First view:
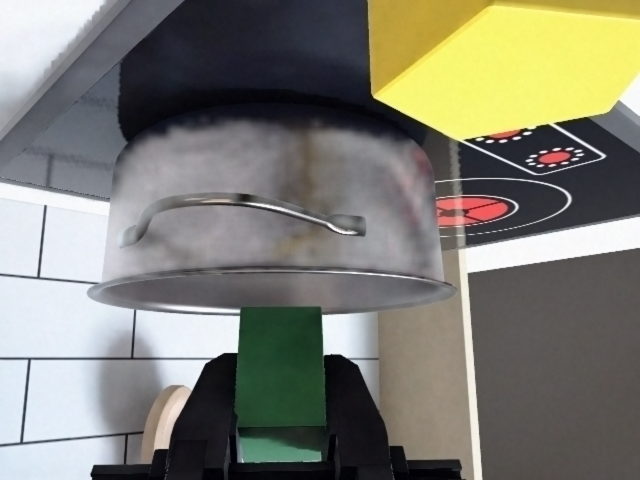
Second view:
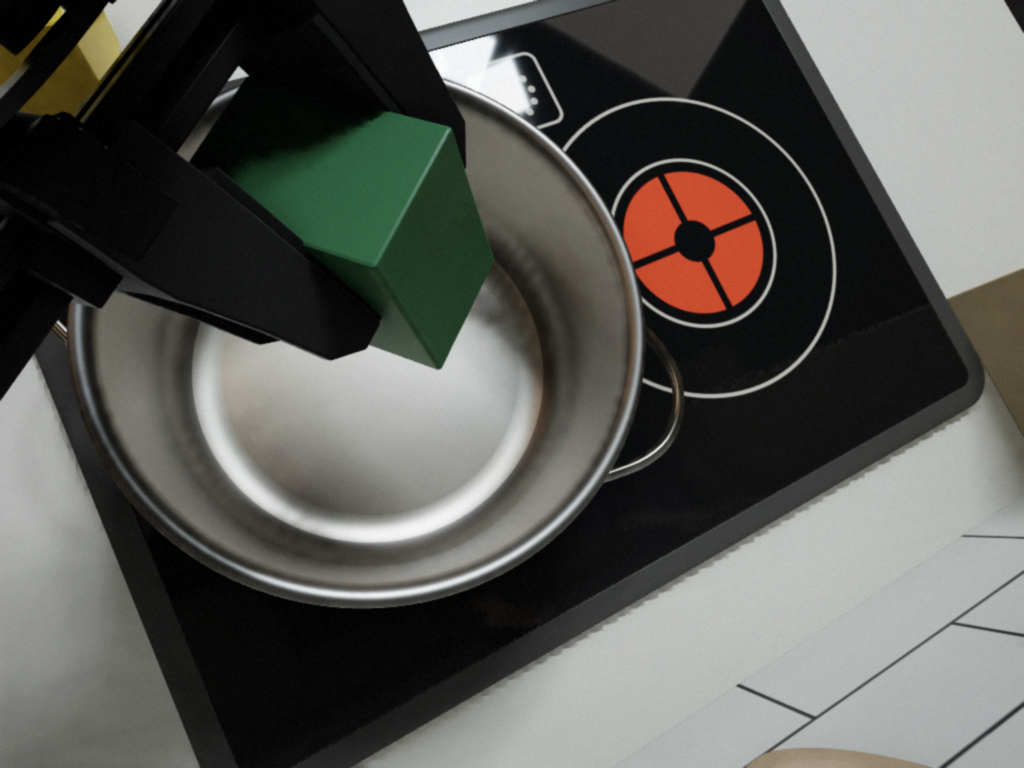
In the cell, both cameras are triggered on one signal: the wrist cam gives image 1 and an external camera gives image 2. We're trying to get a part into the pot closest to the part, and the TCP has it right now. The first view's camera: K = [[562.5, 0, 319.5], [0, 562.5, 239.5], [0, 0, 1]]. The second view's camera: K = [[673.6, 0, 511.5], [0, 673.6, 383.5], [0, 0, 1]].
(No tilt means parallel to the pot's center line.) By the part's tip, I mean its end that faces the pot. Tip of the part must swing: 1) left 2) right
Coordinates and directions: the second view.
1
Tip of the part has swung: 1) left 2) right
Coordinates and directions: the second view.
2
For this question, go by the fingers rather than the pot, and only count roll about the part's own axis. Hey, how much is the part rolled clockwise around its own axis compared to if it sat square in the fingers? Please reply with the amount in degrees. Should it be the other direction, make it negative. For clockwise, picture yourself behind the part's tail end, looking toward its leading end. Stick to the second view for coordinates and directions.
-1
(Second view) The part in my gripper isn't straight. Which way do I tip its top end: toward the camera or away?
Toward the camera.
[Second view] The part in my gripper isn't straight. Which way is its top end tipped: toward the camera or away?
Away from the camera.
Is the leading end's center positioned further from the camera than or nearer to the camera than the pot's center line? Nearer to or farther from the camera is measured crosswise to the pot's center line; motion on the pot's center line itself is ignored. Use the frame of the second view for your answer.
further
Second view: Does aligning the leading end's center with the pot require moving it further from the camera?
no
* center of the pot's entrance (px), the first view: (276, 300)
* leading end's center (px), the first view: (282, 332)
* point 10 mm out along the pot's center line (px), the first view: (276, 330)
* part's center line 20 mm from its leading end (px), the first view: (281, 389)
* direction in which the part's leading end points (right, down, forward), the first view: [-0.03, -0.82, 0.57]
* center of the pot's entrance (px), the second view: (382, 312)
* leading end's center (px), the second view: (384, 286)
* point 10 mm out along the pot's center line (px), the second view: (383, 297)
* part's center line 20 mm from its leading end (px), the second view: (348, 229)
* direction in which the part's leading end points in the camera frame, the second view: [0.15, 0.36, 0.92]
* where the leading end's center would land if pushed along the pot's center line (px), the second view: (383, 304)
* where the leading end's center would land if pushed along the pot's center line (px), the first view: (282, 300)
